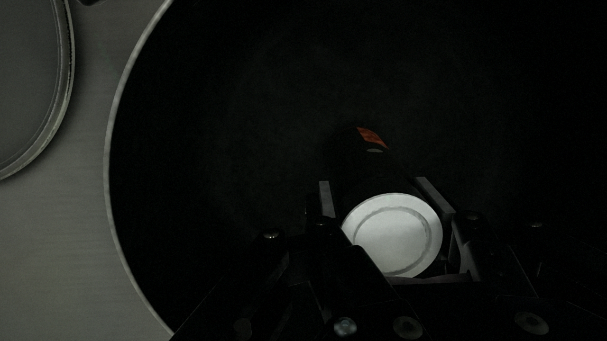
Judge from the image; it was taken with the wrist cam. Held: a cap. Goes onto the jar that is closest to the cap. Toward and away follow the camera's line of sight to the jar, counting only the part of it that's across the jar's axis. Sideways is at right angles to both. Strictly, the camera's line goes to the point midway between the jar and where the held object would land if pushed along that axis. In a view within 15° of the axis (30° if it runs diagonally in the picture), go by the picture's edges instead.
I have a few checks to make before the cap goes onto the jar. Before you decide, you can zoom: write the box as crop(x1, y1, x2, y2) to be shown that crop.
crop(290, 110, 460, 280)
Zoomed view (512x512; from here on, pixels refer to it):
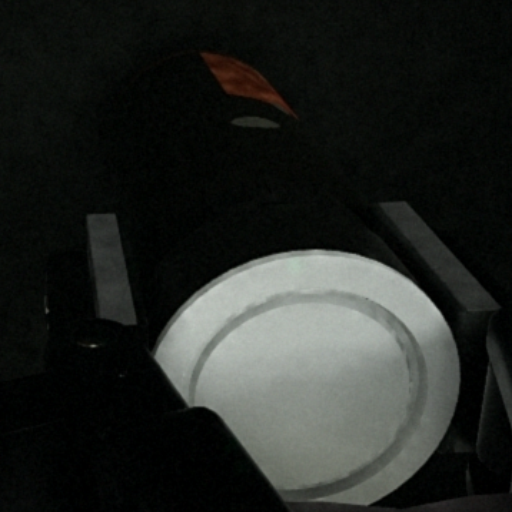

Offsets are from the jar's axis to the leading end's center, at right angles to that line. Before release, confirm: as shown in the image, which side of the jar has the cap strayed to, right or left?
Left

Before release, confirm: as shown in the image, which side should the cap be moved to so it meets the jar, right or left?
Right

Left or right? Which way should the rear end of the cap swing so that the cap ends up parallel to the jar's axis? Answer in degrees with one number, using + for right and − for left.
0

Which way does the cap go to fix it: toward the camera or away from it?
Away from the camera, 3.3 mm.

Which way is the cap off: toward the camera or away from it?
Toward the camera, 3.3 mm.
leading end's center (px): (271, 333)
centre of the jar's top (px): (274, 295)
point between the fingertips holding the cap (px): (239, 260)
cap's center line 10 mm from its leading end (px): (289, 370)
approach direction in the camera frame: [-0.01, -0.37, 0.93]
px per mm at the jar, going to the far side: 5.4
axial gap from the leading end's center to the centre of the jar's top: 14.8 mm
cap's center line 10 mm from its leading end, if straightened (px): (288, 370)
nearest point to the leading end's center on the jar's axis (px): (298, 342)
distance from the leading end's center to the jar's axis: 4.3 mm
